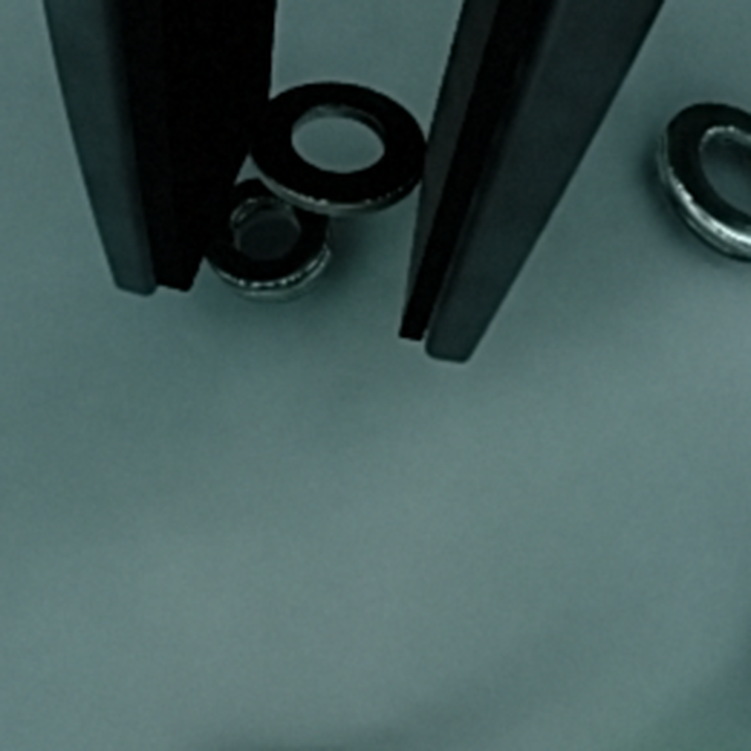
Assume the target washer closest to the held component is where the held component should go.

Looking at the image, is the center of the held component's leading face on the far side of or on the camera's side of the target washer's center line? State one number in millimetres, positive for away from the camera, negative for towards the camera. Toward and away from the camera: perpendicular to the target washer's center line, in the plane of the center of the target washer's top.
-6.1
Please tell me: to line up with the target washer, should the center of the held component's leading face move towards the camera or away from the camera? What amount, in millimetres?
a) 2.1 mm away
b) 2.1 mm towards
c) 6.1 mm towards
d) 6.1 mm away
d
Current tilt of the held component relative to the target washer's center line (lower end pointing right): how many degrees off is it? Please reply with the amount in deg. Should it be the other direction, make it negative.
-3
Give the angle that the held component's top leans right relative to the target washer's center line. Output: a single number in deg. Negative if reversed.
3
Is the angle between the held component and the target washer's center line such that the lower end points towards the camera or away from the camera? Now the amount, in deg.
towards, 9°
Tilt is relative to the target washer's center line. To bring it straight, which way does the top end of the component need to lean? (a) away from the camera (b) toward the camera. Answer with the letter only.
b
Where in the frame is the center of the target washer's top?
[265, 229]
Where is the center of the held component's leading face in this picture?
[337, 149]
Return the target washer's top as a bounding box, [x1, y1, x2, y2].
[200, 175, 330, 288]
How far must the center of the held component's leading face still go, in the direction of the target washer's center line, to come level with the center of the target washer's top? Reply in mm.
27.7 mm
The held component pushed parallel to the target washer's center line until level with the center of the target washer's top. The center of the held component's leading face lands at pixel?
[327, 264]
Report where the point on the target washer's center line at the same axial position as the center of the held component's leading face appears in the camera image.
[256, 107]
